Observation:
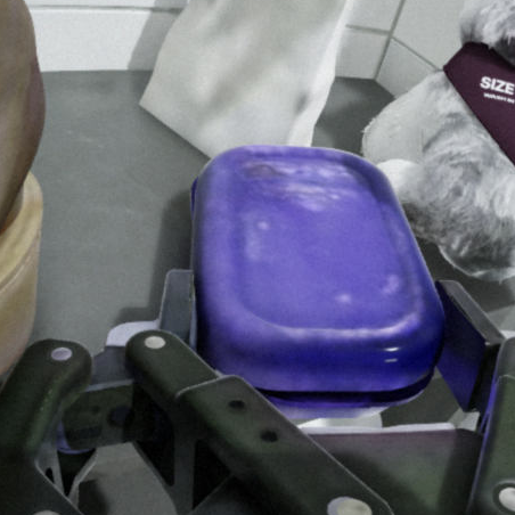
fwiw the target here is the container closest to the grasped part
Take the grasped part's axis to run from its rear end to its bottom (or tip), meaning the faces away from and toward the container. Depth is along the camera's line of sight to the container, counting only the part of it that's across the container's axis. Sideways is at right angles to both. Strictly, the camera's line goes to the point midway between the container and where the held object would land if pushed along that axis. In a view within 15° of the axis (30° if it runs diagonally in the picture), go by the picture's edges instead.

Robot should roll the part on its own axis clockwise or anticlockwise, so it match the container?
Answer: anticlockwise

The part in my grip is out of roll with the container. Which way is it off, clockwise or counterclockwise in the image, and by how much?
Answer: Clockwise, by 6°.

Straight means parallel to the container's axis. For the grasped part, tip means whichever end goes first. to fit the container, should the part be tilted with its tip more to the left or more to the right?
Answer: left

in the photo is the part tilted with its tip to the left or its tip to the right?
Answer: right

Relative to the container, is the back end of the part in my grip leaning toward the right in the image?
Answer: No

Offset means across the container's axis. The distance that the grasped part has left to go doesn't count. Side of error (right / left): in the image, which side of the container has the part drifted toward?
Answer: Left

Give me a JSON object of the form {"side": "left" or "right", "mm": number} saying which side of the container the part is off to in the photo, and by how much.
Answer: {"side": "left", "mm": 1.1}

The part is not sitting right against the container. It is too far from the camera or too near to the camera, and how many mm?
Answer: Too near to the camera, by 4.5 mm.
